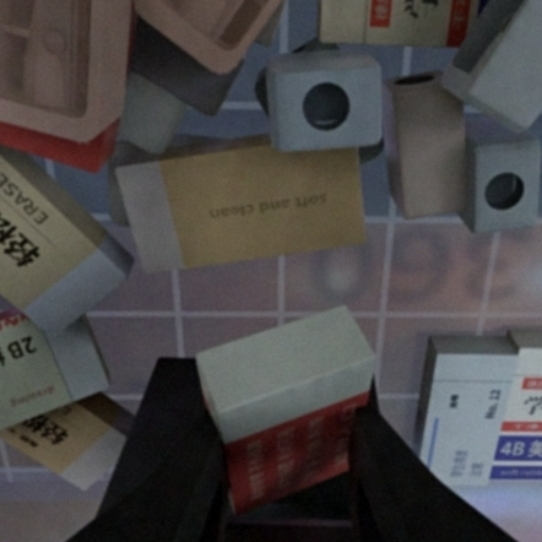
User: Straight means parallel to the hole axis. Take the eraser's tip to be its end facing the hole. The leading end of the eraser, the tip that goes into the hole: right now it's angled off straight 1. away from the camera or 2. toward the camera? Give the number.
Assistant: 1

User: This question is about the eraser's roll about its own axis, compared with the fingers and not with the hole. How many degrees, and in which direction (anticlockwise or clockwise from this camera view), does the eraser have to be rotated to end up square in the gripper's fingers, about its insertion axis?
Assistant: 22.4°, clockwise

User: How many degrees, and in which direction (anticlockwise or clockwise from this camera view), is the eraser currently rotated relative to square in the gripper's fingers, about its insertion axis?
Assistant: 22.4°, anticlockwise

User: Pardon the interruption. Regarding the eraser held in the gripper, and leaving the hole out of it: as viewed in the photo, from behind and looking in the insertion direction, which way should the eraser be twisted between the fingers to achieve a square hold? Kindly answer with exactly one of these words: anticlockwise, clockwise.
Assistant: clockwise

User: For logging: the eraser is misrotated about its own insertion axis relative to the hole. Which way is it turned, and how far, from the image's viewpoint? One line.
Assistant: counterclockwise 24.4 degrees

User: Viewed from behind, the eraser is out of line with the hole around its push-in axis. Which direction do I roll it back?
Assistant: Clockwise

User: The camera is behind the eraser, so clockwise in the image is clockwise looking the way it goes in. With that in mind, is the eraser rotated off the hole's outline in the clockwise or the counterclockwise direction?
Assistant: It's rotated off in the counterclockwise direction.
